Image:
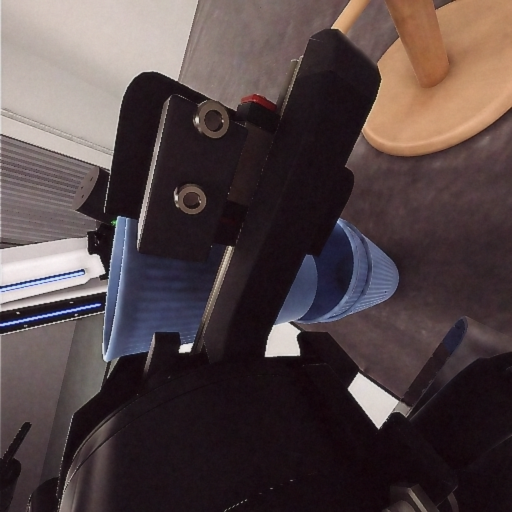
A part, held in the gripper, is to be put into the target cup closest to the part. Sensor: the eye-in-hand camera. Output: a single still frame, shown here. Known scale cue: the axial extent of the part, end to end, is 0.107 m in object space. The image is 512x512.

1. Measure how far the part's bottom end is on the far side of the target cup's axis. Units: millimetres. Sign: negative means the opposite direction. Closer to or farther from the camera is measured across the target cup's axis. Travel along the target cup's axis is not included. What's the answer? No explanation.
2.4
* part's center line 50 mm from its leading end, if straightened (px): [233, 274]
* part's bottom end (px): [288, 280]
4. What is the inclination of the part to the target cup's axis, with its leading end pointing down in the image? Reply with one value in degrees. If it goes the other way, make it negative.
-1.5
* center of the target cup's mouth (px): [301, 264]
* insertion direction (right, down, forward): [0.71, 0.13, 0.69]
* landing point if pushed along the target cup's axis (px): [296, 280]
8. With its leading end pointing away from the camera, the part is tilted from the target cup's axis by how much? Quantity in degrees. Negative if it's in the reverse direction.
-11.0
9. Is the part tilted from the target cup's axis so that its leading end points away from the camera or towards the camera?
towards
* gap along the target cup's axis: 8.9 mm
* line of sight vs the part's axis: 49.4 degrees
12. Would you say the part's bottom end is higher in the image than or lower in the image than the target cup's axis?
lower
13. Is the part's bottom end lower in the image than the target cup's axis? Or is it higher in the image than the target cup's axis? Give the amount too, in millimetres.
lower, 12.3 mm
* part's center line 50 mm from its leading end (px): [224, 275]
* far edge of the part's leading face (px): [265, 275]
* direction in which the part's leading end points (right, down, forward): [0.84, 0.11, 0.54]
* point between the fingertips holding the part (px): [167, 260]
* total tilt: 11.2 degrees
